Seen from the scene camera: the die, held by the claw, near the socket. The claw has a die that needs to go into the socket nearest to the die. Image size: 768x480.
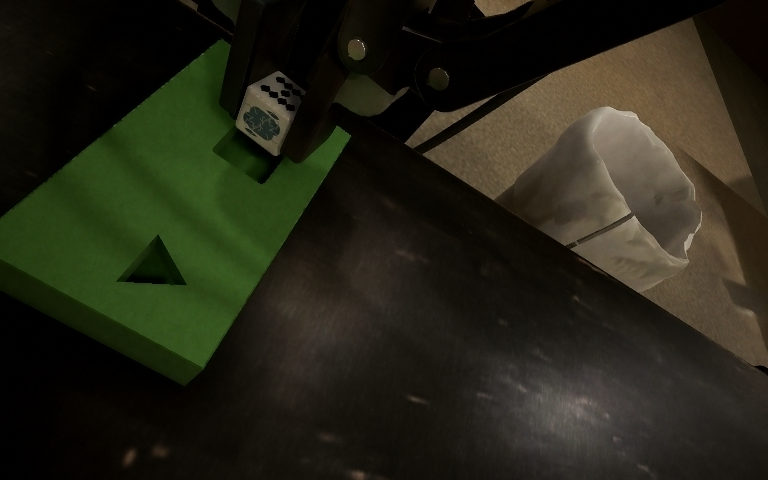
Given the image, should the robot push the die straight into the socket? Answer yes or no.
No. Tilt the die's top 4 degrees to the right and 8 degrees nearer to the camera, pivoting on its bottom. Turn it 9 degrees anticlockwise, as seen from its top. Shift the die 2 mm to the left and 4 mm nearer to the camera. Then slide it straight in.

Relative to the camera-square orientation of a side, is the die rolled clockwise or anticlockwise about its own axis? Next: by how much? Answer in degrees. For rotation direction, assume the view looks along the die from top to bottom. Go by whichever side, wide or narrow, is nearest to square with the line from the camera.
21 degrees clockwise
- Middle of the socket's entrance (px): (252, 150)
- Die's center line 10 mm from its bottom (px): (278, 108)
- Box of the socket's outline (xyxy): [210, 116, 289, 185]
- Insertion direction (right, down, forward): [-0.51, 0.40, 0.76]

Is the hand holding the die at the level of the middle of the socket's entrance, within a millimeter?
No
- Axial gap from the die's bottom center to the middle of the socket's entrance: 7 mm
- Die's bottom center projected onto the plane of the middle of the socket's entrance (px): (262, 145)
